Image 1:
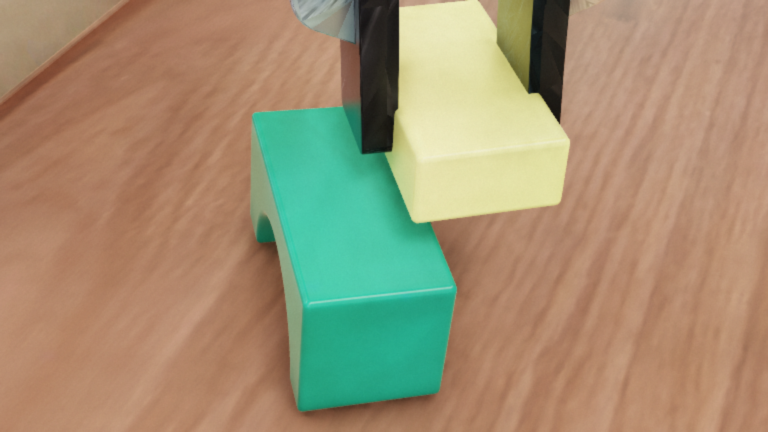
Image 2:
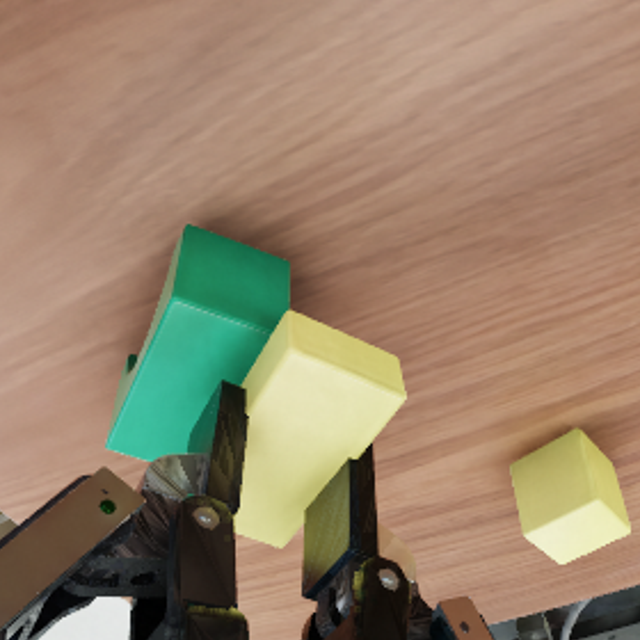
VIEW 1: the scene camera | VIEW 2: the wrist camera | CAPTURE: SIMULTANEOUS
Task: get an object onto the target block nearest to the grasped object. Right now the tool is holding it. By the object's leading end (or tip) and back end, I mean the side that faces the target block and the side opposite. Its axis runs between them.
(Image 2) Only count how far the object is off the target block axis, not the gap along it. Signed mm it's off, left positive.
-24.6 mm
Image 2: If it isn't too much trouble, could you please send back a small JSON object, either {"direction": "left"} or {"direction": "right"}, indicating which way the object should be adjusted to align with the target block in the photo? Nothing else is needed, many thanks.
{"direction": "left"}
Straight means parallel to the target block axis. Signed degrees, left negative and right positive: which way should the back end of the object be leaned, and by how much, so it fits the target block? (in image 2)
+1.6°
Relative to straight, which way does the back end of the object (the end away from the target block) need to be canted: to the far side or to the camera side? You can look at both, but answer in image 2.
Far side
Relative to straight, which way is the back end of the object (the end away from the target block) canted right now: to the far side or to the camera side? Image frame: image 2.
Camera side
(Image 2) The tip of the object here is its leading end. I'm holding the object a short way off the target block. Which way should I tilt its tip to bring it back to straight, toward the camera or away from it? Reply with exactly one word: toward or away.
toward
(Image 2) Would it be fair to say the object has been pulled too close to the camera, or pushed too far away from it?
pulled
